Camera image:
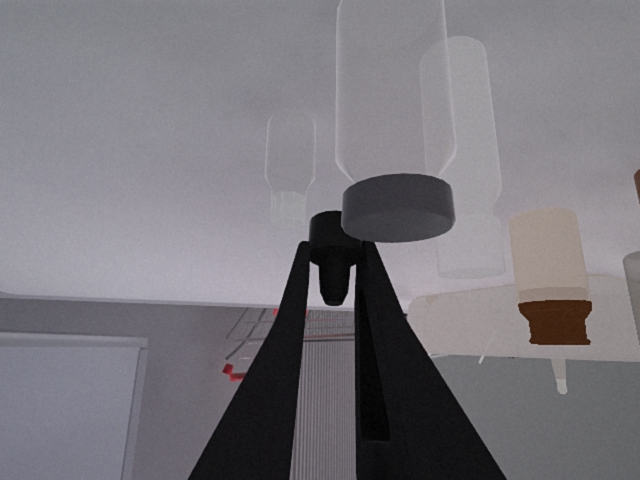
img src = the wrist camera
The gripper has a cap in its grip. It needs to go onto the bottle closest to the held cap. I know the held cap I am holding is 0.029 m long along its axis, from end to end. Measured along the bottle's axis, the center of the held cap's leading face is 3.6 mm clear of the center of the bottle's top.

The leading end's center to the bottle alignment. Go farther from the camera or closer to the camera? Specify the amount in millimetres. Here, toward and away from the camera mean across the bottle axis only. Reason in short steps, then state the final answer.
Leading end at (335, 223), bottle at (288, 223)
Gap along the axis ≈ 3.6 mm
Pushed straight on, it lands at (335, 214)
Its miss has a component of 10.3 px closer to the camera
Scale that way ≈ 0.87 px/mm
Offset = 10.3 / 0.87 = 11.8 mm
Answer: Farther, 11.8 mm
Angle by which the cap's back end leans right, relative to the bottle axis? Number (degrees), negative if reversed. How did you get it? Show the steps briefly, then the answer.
Leading end at (335, 223)
20 mm back along its center line: (335, 276)
If it were straight, that would be at (334, 280)
The difference has a component of 0.8 px left
At about 3.0 px/mm, that's 0.8 / 3.0 = 0.3 mm
Its back end leans asin(0.3 / 20) = 1° that way, so its leading end points right
Answer: -1
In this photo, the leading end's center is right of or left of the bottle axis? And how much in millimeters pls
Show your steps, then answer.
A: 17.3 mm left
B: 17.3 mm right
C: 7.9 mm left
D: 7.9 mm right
Leading end at (335, 223), bottle at (288, 223)
Gap along the axis ≈ 3.6 mm
Pushed straight on, it lands at (335, 214)
Its miss has a component of 46.9 px right
Scale that way ≈ 2.71 px/mm
Offset = 46.9 / 2.71 = 17.3 mm
Answer: B
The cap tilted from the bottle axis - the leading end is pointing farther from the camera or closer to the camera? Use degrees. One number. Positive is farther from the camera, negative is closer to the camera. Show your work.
Leading end at (335, 223)
20 mm back along its center line: (335, 276)
If it were straight, that would be at (334, 280)
The difference has a component of 2.2 px closer to the camera
At about 0.55 px/mm, that's 2.2 / 0.55 = 4.0 mm
Its back end leans asin(4.0 / 20) = 12° that way, so its leading end points farther from the camera
Answer: 12
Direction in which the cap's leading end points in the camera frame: [0.02, -0.89, 0.46]
